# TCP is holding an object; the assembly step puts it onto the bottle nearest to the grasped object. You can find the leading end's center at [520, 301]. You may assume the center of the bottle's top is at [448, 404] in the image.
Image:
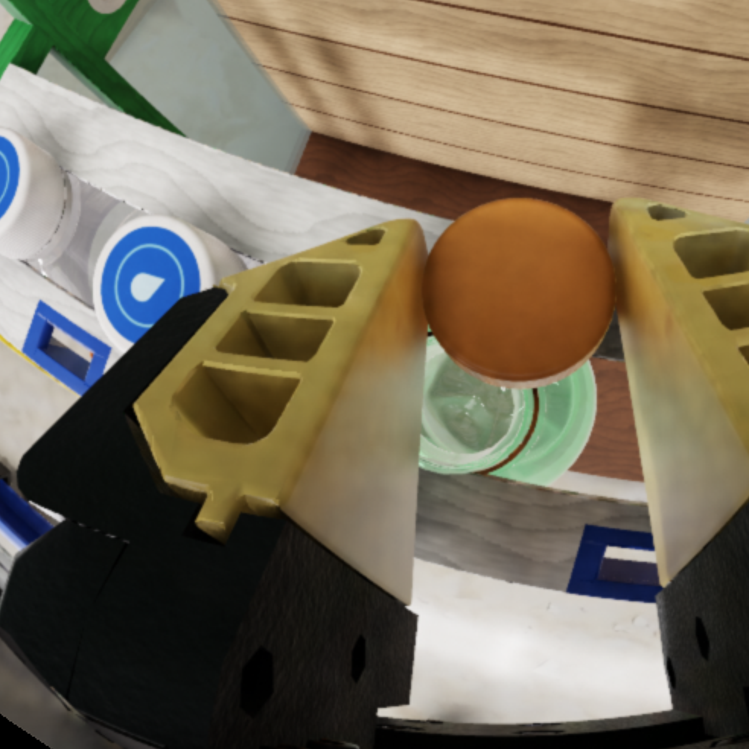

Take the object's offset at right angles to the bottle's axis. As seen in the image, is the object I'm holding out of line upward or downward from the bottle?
upward
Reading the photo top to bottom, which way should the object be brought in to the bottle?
Toward the bottom
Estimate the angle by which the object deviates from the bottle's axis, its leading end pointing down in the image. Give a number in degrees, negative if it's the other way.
4.6
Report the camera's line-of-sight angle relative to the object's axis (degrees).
12.1°
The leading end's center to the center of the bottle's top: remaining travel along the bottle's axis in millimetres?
Hard to tell from nearly end-on: roughly 0 to 8 mm. A side view would help.
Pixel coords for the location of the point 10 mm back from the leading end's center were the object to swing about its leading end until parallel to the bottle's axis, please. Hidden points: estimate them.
[518, 293]
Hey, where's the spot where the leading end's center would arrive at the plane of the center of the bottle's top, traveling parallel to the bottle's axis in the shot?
[520, 304]
